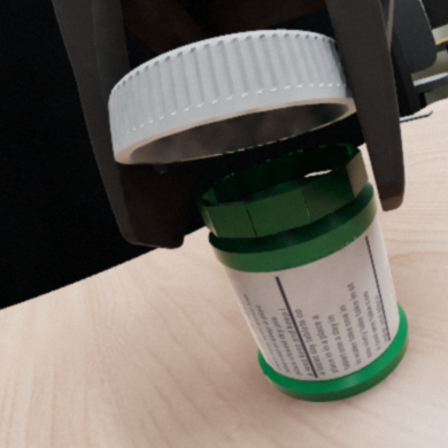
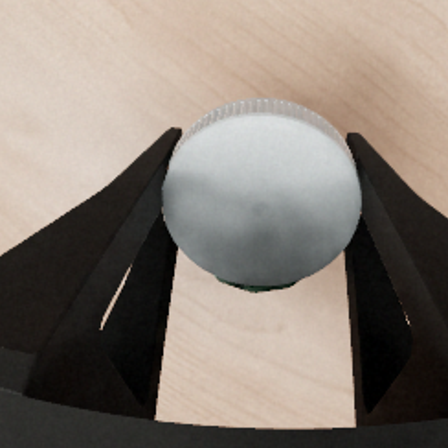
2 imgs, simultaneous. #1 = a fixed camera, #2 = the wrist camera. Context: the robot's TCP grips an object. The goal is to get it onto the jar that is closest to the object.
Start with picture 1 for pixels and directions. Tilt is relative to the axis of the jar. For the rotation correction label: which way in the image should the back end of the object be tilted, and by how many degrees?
Left, 5°

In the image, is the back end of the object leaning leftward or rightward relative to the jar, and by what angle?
Rightward, 5°

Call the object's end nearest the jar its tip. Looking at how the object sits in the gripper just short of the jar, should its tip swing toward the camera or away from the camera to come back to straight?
Its tip should swing 12° away from the camera.

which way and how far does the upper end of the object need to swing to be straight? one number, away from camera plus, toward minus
-12°

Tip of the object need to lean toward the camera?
No

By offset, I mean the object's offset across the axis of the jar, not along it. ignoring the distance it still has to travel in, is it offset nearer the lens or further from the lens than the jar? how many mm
nearer the lens, 12.7 mm

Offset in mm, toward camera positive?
12.7 mm

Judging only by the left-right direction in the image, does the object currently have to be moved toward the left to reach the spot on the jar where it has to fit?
No

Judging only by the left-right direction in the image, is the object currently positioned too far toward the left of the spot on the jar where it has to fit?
Yes

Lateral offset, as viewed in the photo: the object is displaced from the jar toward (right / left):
Left
